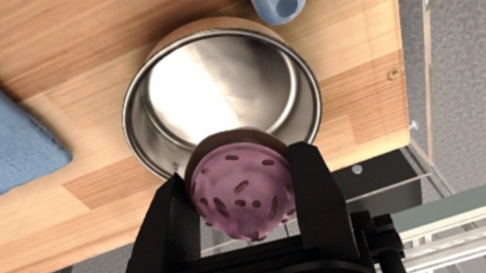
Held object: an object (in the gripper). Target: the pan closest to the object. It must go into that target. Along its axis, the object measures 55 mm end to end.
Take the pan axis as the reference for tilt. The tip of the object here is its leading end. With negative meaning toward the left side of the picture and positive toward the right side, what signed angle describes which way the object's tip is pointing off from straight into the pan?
+9°

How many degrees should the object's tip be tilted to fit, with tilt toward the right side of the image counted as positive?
-9°

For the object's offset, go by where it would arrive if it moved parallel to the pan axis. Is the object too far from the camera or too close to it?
Too far from the camera, by 12.0 mm.

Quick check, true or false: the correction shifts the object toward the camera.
True

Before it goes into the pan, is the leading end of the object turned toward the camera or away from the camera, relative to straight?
away

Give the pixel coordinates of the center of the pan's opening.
[226, 124]

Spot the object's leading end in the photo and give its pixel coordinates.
[247, 152]

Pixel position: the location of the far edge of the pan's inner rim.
[238, 185]

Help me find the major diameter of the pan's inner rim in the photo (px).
185 px

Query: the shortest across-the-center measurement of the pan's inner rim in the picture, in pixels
148 px

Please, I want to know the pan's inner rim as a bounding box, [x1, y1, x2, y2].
[132, 36, 315, 186]

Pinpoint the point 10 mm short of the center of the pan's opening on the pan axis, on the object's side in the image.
[228, 137]

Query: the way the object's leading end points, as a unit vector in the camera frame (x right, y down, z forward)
[0.09, -0.45, 0.89]

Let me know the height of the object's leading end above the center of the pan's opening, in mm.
10.0 mm

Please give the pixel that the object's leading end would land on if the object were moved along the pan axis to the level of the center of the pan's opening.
[245, 139]

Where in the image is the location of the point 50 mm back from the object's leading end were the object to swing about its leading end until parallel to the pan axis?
[265, 240]
